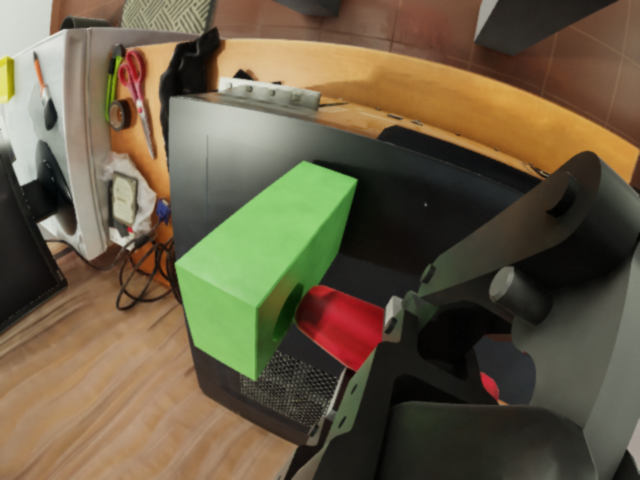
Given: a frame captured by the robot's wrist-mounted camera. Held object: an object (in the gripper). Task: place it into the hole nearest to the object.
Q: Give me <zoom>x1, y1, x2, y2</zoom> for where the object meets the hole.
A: <zoom>250, 230, 420, 400</zoom>
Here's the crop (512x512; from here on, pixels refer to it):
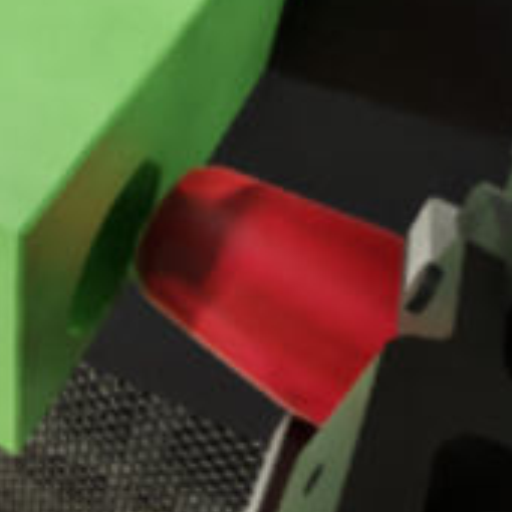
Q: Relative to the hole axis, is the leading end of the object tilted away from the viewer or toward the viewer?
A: Toward
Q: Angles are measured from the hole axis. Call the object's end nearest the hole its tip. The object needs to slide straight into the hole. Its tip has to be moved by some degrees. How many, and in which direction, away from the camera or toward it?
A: 6 degrees, away from the camera.
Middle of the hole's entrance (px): [117, 245]
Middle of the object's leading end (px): [153, 214]
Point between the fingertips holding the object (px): [415, 369]
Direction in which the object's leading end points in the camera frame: [-0.86, -0.49, 0.13]
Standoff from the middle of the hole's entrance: 2.9 mm
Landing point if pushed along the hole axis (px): [134, 205]
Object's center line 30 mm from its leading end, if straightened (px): [353, 301]
